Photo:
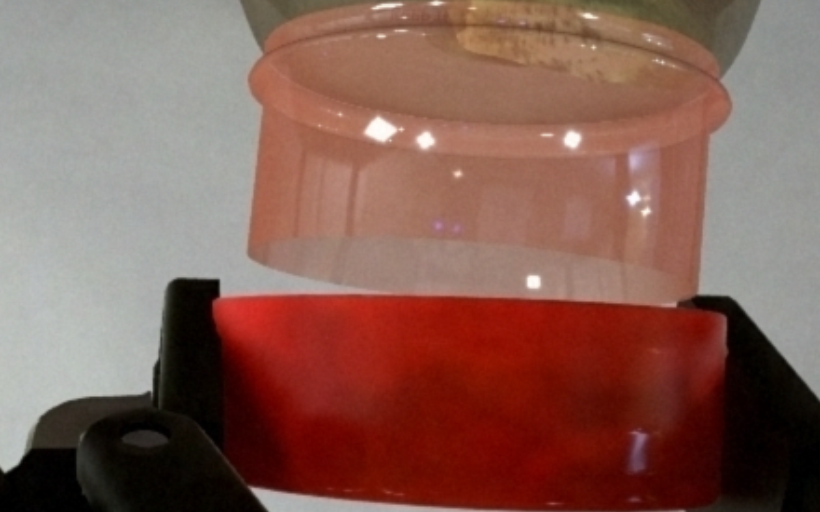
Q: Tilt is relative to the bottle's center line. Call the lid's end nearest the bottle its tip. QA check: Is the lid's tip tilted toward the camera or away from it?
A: The tip is tilted 4° toward the camera.

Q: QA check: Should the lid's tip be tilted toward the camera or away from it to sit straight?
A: The tip should be tilted 4° away from the camera.

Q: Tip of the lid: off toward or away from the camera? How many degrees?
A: Toward, 4°

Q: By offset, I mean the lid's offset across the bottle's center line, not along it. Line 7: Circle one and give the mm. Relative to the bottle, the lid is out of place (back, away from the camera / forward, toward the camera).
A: Back, away from the camera, 2.8 mm

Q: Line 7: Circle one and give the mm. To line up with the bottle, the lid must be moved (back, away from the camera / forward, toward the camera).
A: Forward, toward the camera, 2.8 mm

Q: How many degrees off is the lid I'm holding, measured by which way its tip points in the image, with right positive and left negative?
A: -4°

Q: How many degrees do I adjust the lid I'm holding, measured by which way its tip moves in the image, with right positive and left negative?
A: 4°

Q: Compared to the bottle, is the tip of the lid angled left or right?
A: Left.
